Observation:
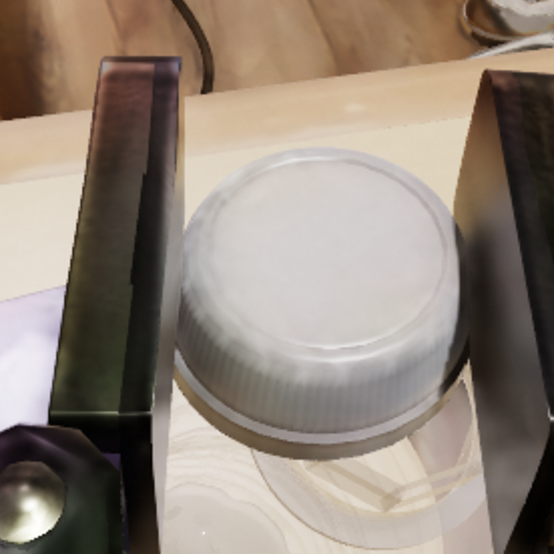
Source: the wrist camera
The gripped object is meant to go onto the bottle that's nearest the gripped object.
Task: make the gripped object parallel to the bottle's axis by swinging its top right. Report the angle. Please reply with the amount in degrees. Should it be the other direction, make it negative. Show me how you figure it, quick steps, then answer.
Lower end at (317, 319)
10 mm back along its center line: (324, 256)
If it were straight, that would be at (341, 281)
The difference has a component of 15.5 px left
At about 10.85 px/mm, that's 15.5 / 10.85 = 1.4 mm
Its top leans asin(1.4 / 10) = 8° that way, so its lower end points right
=> +8
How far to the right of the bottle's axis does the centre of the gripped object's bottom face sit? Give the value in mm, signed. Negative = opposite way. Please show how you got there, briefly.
Lower end at (317, 319), bottle at (401, 379)
Gap along the axis ≈ 15.5 mm
Pushed straight on, it lands at (286, 368)
Its miss has a component of 115.8 px left
Scale that way ≈ 8.99 px/mm
Offset = 115.8 / 8.99 = 12.9 mm
=> -12.9
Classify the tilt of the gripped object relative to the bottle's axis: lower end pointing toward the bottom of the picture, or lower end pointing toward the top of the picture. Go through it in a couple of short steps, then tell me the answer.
Lower end at (317, 319)
10 mm back along its center line: (324, 256)
If it were straight, that would be at (341, 281)
The difference has a component of 24.6 px toward the top of the picture
At about 10.45 px/mm, that's 24.6 / 10.45 = 2.4 mm
Its top leans asin(2.4 / 10) = 14° that way, so its lower end points toward the bottom of the picture
=> Down
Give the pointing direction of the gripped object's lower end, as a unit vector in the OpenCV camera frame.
[-0.05, 0.72, 0.69]
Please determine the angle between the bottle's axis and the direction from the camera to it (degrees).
24°
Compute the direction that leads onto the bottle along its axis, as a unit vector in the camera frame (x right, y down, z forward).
[-0.19, 0.53, 0.83]
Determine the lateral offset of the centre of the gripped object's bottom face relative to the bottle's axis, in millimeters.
12.9 mm
